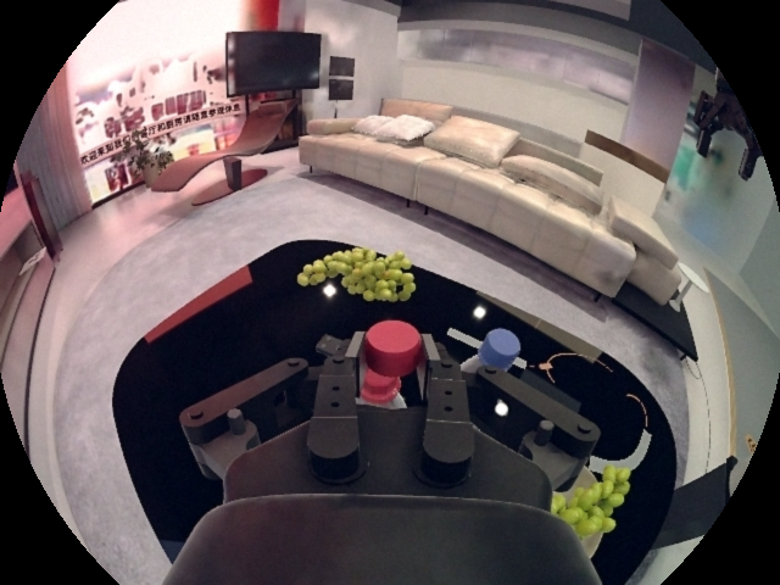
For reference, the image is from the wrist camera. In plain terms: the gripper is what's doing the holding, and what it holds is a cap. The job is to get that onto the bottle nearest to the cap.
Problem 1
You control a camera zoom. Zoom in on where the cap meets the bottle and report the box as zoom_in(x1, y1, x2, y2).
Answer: zoom_in(300, 310, 430, 440)
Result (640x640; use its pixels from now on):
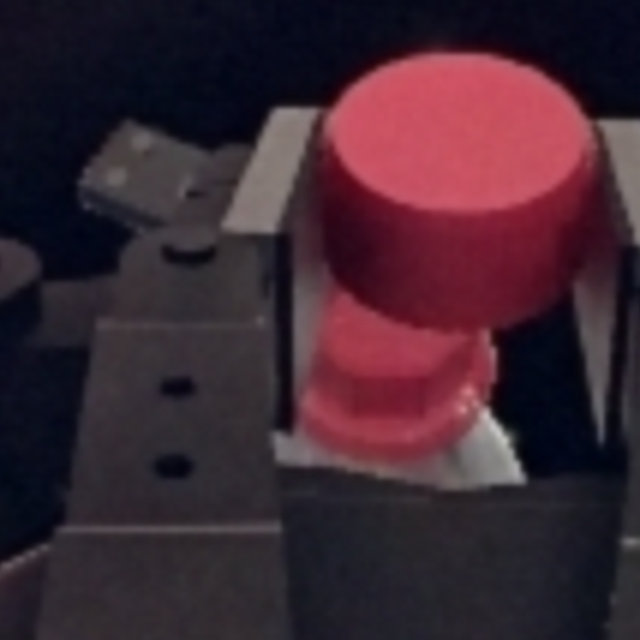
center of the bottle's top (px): (387, 300)
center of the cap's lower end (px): (454, 236)
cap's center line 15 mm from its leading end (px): (458, 134)
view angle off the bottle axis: 32.4°
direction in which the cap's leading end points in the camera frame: [-0.02, 0.87, 0.50]
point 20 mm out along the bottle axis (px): (394, 212)
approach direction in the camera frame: [-0.08, 0.75, 0.66]
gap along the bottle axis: 26 mm
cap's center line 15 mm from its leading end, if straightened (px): (466, 154)
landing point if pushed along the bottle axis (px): (437, 352)
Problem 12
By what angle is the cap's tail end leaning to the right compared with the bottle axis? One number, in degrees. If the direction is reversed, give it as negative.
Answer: -3.9
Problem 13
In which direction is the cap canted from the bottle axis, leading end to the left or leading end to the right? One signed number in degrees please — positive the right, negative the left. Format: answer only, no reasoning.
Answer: +3.9
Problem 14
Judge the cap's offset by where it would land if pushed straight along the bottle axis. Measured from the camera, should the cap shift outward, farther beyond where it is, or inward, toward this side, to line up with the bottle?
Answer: Outward
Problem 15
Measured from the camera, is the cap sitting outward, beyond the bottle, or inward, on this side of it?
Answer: Inward
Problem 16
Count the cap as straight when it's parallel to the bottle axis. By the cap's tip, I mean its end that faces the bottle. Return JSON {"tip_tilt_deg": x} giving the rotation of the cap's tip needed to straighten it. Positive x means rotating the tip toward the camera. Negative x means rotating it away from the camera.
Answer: {"tip_tilt_deg": -11.2}
